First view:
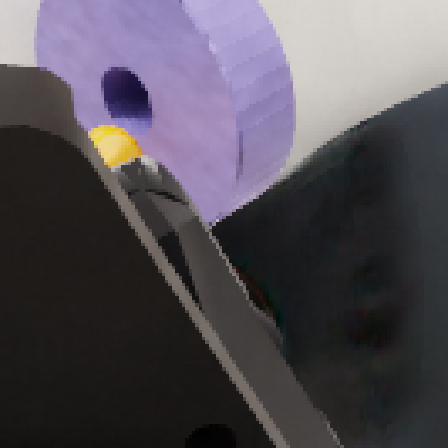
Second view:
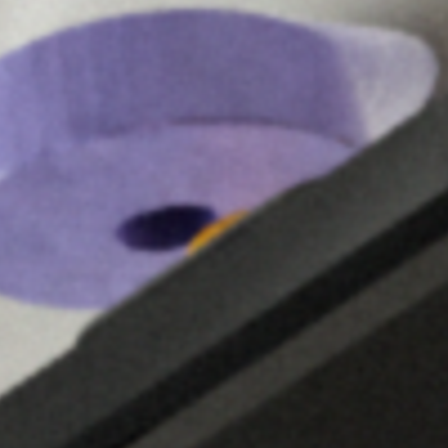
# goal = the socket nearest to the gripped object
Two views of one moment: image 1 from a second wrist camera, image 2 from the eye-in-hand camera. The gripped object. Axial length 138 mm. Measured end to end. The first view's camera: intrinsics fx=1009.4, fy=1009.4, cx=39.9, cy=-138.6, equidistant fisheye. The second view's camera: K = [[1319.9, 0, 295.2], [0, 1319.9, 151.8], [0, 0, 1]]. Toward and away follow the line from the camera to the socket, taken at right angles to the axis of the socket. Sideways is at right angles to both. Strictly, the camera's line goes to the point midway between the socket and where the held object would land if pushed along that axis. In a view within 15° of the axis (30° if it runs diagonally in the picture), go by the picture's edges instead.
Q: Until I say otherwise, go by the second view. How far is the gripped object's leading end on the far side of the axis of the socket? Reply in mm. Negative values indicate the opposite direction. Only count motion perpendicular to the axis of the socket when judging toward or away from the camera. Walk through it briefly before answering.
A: The second view: leading end at x=225, y=230, socket at x=169, y=229
The first view: leading end at x=127, y=145, socket at x=126, y=101
Let g be the gap along the axis, d the offset away from the second view's camera, and s the offset to the right in the second view
s ≈ 6.8 mm
In the second view it looks 1.2 mm out along the axis: 0.92 g + 0.4 d - 0.01 s = 1.2
In the first view it looks 7.5 mm across the axis (down is positive): -0.63 d + 0.78 s = 7.5
Solving: g = 2.9 mm, d = -3.5 mm
Answer: -3.5
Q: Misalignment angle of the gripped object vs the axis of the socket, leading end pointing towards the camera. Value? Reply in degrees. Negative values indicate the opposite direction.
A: -1
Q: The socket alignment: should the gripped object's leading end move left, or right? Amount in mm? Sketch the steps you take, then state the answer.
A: Leading end at x=225, y=230, socket at x=169, y=229
Gap along the axis ≈ 3.0 mm
Pushed straight in, it lands at x=221, y=209
Its miss has a component of 54.8 px right
Scale that way ≈ 8.05 px/mm
Offset = 54.8 / 8.05 = 6.8 mm
Answer: left, 6.8 mm
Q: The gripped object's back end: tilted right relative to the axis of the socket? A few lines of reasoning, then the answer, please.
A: Leading end at x=225, y=230
10 mm back along its center line: x=260, y=299
If it were straight, that would be at x=238, y=306
The difference has a component of 23.0 px right
At about 8.37 px/mm, that's 23.0 / 8.37 = 2.7 mm
Its back end leans asin(2.7 / 10) = 16° that way, so its leading end points left
Answer: yes
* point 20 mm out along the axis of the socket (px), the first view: x=40, y=141
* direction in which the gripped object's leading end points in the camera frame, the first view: [0.73, -0.47, 0.50]
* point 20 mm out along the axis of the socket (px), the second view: x=191, y=381
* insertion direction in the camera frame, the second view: [-0.17, -0.88, 0.44]
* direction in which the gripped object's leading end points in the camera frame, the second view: [-0.44, -0.80, 0.41]
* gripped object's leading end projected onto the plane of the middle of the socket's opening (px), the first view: x=139, y=139
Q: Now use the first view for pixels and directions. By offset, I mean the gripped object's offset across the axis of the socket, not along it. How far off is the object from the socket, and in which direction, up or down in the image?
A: 7.5 mm down
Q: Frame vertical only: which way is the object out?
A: Toward the bottom
